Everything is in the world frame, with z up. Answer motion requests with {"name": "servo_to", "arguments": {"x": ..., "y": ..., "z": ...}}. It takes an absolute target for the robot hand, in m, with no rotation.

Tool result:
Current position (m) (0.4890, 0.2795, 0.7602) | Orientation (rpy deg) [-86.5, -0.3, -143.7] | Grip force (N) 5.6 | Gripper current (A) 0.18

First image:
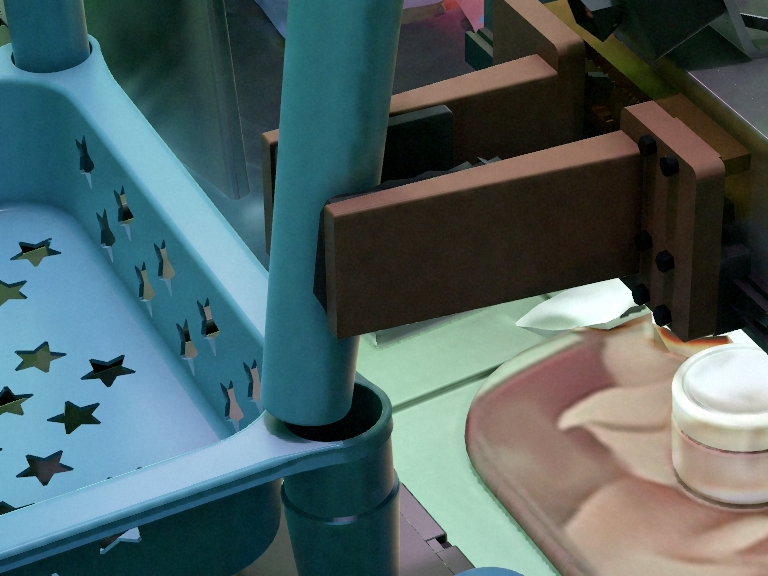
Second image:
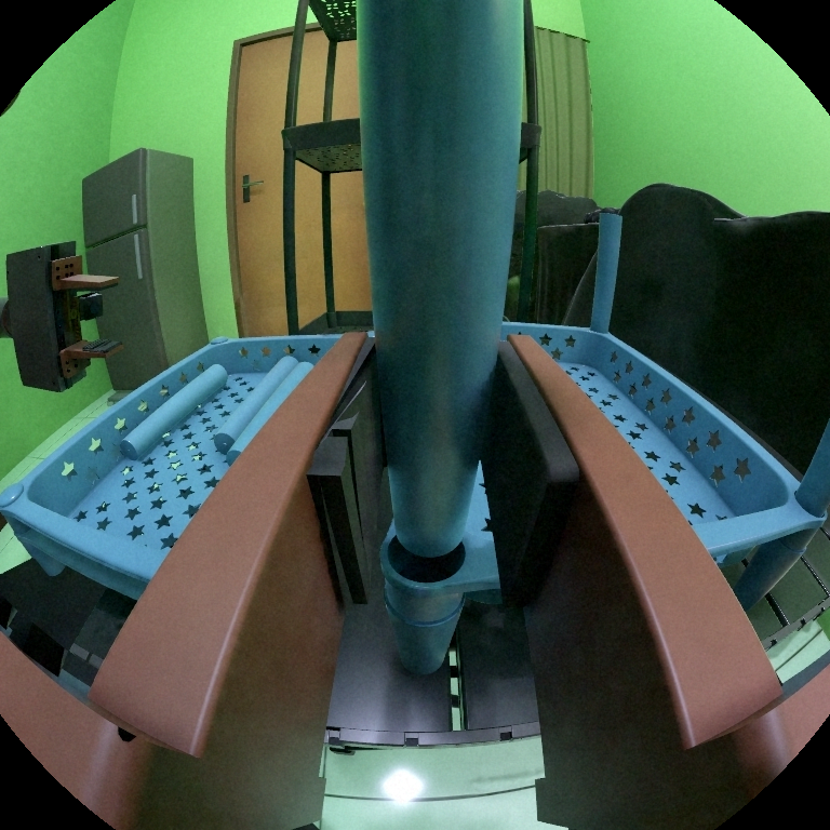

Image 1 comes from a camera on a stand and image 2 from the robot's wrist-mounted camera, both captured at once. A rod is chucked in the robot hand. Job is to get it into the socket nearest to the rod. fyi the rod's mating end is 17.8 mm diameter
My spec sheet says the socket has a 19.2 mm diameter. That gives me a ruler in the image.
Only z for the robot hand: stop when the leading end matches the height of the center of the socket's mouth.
{"name": "servo_to", "arguments": {"x": 0.4890, "y": 0.2795, "z": 0.7575}}
